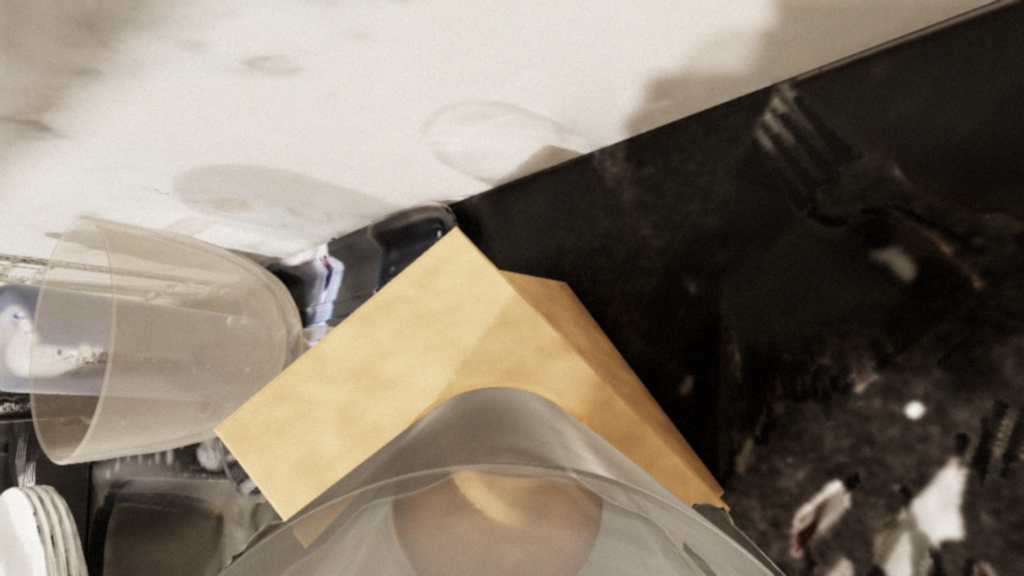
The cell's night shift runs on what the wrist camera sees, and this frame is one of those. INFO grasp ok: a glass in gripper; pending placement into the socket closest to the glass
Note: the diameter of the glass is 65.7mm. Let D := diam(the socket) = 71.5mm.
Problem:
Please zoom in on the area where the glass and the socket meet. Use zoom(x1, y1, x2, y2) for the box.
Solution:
zoom(240, 176, 640, 576)
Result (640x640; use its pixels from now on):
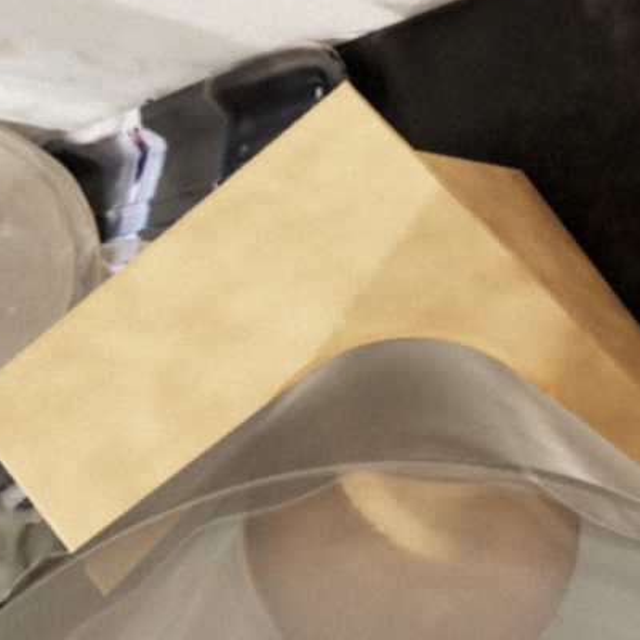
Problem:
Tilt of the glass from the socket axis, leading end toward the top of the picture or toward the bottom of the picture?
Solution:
Up
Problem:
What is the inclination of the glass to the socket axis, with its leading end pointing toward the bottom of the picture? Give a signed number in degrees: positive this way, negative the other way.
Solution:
-9.3
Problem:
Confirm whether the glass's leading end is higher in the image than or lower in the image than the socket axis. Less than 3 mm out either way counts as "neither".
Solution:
neither
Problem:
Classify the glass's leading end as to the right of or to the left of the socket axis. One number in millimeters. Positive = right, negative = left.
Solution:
-0.4
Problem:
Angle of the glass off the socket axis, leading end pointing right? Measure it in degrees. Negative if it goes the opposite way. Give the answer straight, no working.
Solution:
-0.8
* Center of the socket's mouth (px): [414, 517]
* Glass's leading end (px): [412, 518]
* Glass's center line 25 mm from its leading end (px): [412, 551]
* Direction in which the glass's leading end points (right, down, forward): [-0.02, 0.13, 0.99]
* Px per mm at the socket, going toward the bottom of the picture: 5.6
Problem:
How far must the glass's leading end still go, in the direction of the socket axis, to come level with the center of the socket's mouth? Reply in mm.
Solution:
Hard to tell from nearly end-on: about 0 to 12 mm. A look from the side would settle it.
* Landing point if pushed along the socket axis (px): [412, 517]
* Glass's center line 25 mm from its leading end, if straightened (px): [410, 524]
